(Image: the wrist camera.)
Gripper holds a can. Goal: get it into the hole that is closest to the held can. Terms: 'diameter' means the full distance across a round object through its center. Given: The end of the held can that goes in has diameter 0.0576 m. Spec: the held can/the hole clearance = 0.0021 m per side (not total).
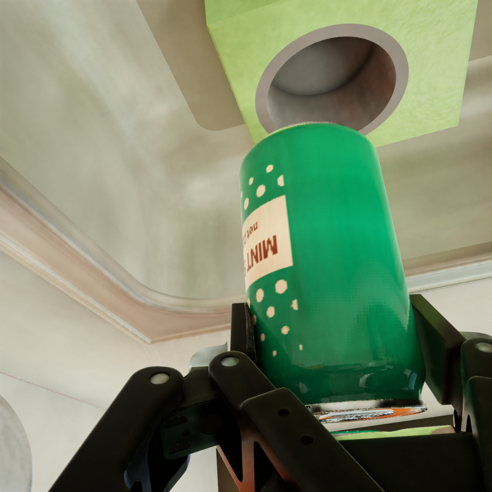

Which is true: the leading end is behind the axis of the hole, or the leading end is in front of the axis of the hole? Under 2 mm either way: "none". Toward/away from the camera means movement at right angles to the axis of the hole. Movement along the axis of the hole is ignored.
In front
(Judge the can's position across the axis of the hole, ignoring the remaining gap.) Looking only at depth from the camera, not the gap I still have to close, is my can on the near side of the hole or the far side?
It's on the near side.
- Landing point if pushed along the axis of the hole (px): x=290, y=91
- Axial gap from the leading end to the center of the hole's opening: 42.5 mm
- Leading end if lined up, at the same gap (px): x=349, y=161
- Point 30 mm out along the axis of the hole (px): x=343, y=140
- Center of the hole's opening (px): x=330, y=95
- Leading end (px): x=305, y=158
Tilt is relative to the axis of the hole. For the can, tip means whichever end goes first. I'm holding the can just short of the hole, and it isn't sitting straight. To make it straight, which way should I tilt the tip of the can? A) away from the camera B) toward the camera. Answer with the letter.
A
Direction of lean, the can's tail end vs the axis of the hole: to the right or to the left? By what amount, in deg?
4° left
